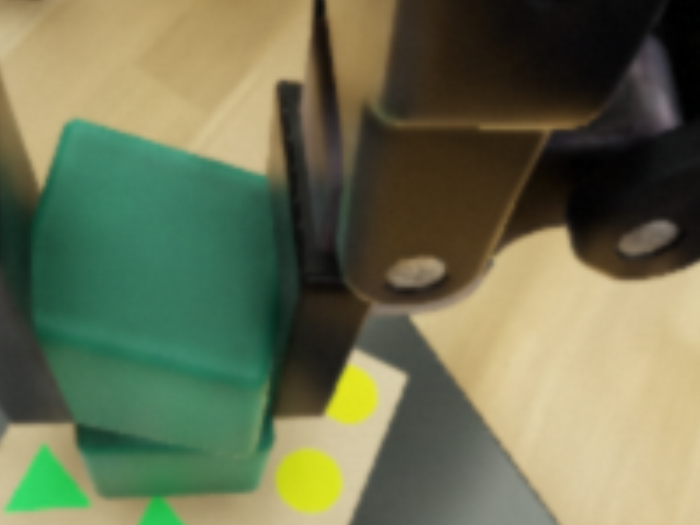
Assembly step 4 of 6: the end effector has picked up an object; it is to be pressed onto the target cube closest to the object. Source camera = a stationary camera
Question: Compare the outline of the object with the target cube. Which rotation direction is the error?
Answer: Clockwise
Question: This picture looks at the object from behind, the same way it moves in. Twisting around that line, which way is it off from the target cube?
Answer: Clockwise.
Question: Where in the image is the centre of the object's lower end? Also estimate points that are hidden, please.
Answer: x=175, y=356
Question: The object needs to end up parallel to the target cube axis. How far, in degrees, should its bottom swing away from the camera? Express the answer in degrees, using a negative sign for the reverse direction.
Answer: 0
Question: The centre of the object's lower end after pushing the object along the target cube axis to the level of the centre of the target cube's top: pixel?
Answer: x=175, y=358
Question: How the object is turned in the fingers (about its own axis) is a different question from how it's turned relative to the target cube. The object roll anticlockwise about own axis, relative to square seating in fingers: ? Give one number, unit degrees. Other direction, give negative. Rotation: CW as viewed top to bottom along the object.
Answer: -16
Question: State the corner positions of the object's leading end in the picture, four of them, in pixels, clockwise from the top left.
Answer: x=98, y=249, x=286, y=299, x=252, y=464, x=48, y=421
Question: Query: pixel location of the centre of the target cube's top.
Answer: x=174, y=358
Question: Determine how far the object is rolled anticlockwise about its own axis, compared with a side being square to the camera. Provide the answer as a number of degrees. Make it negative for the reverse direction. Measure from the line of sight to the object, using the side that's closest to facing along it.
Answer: -17
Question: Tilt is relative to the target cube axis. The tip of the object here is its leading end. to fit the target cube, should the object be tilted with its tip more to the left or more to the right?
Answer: left
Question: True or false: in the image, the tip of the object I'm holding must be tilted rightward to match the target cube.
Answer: False
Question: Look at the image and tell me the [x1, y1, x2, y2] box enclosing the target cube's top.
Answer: [68, 269, 277, 449]
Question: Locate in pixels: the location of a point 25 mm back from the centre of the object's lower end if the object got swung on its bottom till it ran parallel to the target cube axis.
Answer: x=173, y=250
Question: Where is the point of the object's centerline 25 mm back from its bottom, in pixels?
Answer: x=164, y=248
